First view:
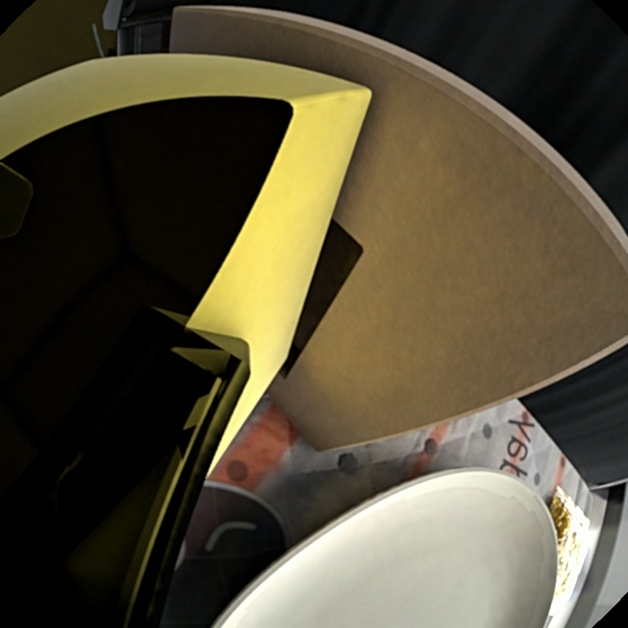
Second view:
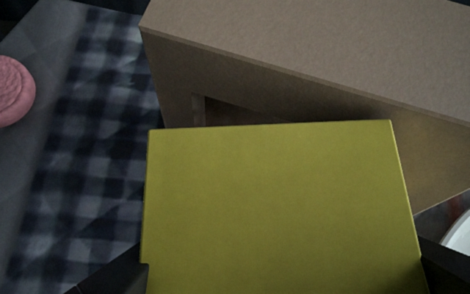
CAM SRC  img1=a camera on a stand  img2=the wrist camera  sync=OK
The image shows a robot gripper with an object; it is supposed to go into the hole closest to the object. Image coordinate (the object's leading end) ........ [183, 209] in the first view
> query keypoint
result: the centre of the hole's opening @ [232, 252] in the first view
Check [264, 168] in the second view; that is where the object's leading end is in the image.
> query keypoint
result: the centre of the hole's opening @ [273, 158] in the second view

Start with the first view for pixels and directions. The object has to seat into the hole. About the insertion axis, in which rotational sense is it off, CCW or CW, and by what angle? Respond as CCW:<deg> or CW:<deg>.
CCW:5.1
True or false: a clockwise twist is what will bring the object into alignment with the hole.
True
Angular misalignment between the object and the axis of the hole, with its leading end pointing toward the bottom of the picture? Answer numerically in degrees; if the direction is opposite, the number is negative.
-12.7
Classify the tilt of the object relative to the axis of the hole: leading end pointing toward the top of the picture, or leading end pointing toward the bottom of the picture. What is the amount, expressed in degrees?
up, 12.7 deg
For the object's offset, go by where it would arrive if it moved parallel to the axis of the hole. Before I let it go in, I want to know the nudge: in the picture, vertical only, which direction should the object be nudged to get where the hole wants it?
Down
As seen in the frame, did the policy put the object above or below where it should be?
Above
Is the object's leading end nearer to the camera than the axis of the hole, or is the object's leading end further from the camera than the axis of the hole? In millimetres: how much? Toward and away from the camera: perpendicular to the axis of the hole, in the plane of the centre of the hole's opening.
nearer, 11.6 mm
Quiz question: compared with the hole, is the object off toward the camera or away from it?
Toward it
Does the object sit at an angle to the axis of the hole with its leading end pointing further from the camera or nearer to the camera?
further
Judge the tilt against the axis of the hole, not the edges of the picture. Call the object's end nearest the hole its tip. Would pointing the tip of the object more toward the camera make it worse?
No
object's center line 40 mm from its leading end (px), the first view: [19, 359]
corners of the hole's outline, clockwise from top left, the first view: [182, 97], [365, 249], [284, 380], [188, 254]
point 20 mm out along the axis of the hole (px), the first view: [161, 287]
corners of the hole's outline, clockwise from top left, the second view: [190, 91], [389, 151], [330, 204], [198, 162]
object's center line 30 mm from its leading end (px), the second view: [271, 270]
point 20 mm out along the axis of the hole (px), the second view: [257, 210]
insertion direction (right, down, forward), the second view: [0.30, -0.88, 0.38]
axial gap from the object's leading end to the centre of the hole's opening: 11.4 mm
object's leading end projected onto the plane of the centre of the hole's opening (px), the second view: [274, 136]
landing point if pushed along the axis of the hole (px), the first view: [232, 191]
